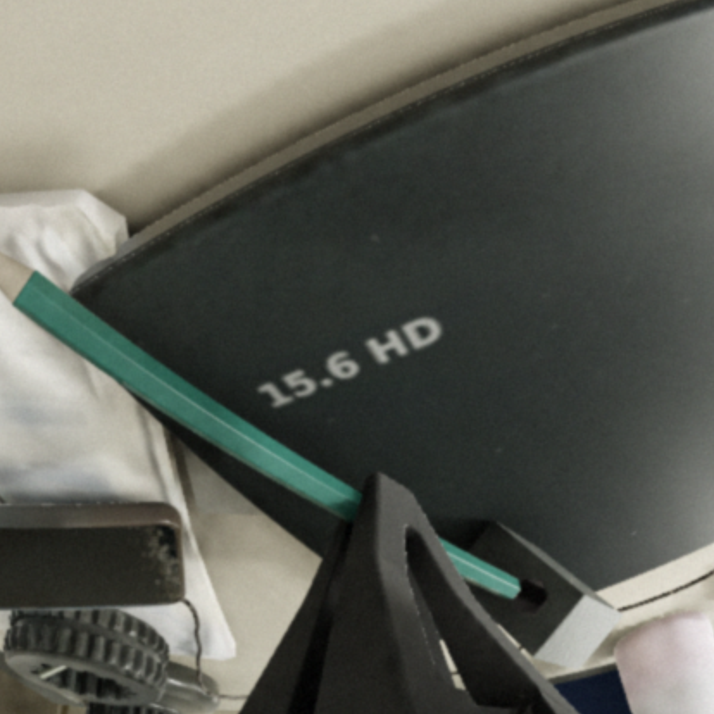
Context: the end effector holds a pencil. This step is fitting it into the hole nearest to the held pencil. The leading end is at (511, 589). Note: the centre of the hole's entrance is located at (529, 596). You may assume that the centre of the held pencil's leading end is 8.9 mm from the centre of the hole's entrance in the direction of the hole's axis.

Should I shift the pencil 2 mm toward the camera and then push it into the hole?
Yes. It's already straight, so go ahead.
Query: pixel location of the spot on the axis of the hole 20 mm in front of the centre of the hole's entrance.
(498, 581)
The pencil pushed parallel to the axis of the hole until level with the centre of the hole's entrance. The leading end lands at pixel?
(525, 595)
